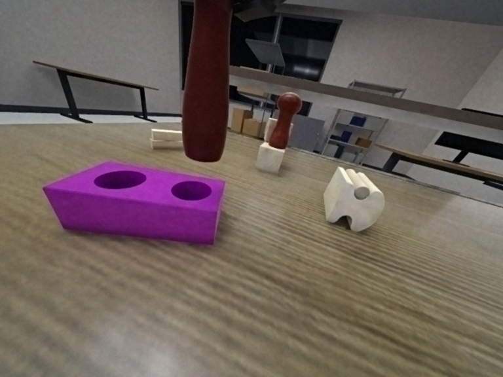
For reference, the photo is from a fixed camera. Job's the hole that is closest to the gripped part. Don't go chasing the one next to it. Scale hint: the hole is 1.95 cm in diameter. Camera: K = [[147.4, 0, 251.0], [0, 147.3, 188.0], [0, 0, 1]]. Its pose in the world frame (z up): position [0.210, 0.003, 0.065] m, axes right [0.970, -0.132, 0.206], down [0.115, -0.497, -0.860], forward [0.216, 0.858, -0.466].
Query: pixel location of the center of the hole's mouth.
[192, 189]

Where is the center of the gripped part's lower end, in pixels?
[203, 156]

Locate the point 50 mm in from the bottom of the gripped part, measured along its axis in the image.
[213, 8]

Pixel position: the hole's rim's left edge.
[171, 189]

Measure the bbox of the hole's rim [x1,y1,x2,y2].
[171, 181, 211, 200]

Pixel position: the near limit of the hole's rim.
[191, 200]

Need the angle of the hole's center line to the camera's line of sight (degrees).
59 degrees

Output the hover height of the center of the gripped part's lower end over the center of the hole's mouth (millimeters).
17.9 mm

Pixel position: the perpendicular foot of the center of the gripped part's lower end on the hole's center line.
[193, 156]

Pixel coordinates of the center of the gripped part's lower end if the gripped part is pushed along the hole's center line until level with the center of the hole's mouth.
[201, 188]

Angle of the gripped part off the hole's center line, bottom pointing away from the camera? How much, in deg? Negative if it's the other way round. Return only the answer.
1

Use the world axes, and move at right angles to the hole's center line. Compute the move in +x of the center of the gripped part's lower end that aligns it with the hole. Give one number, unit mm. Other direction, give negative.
-4.3

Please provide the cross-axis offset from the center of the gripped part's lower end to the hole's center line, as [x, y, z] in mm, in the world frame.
[-4.3, -2.5, 0.0]

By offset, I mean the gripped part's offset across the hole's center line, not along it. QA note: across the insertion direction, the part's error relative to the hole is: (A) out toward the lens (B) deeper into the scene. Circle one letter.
B

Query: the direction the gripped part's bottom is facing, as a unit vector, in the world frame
[-0.01, 0.02, -1.00]

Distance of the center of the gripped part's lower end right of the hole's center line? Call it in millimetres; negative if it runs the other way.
4.6

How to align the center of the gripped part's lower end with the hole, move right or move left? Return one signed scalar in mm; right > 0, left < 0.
-4.6
